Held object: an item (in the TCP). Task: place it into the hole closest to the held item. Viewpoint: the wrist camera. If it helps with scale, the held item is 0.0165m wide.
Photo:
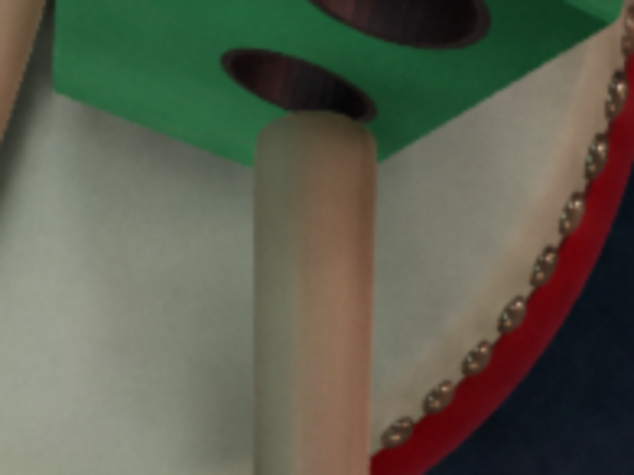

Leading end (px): (316, 124)
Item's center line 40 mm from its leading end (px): (311, 434)
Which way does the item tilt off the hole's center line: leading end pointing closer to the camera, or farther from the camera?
Farther
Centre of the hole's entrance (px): (299, 88)
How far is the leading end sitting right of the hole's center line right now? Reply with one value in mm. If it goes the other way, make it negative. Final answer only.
+3.3
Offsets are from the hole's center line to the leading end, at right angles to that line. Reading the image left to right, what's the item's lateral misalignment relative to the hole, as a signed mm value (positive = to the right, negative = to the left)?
+3.3 mm
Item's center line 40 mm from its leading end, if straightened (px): (239, 423)
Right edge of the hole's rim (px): (366, 112)
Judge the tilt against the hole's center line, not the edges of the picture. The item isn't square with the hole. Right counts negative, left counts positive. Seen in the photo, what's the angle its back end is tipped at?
-15°
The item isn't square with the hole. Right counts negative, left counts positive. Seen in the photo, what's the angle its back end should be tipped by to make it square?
15°
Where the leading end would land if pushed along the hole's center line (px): (325, 88)
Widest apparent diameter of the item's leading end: 112 px
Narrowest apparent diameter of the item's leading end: 40 px
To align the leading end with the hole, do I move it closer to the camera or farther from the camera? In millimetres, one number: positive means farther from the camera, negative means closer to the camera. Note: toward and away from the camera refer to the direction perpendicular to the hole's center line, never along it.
+3.7
